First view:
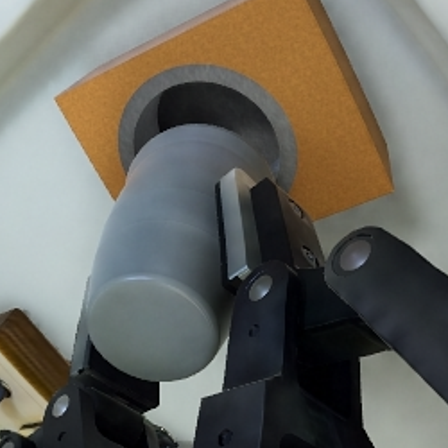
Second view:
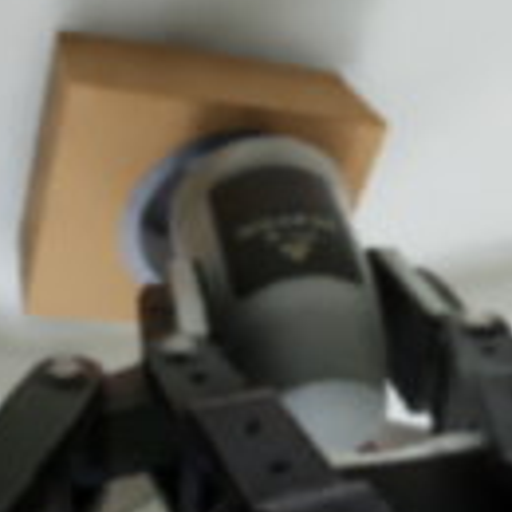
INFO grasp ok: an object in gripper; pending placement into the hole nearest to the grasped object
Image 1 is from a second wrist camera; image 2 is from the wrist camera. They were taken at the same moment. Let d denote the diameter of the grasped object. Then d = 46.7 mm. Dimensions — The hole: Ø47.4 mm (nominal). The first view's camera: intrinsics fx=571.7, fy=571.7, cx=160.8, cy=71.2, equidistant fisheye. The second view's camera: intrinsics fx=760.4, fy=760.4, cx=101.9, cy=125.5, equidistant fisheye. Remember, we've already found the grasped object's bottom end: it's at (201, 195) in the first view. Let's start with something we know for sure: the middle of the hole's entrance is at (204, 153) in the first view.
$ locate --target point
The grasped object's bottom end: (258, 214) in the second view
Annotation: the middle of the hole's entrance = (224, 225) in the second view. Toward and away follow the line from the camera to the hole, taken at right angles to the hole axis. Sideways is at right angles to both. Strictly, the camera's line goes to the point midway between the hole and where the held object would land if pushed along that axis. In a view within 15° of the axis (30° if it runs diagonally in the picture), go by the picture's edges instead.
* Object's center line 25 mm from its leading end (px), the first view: (187, 232)
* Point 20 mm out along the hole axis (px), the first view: (188, 183)
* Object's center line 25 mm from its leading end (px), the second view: (276, 276)
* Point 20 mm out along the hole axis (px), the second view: (245, 270)
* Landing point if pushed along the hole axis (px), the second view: (248, 197)
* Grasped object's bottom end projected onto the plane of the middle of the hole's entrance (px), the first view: (207, 183)
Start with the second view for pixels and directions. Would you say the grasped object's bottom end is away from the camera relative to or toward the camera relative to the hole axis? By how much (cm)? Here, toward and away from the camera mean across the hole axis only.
0.5 cm toward
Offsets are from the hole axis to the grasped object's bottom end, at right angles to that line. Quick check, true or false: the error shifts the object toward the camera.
True
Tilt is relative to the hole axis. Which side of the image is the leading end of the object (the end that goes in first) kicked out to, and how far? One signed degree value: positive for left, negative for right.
-7.5°
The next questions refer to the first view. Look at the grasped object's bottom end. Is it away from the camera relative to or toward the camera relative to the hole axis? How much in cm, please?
0.9 cm away
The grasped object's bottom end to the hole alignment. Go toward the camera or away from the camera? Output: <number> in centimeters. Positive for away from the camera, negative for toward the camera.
-0.9
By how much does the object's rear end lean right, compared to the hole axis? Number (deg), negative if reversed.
+2.5
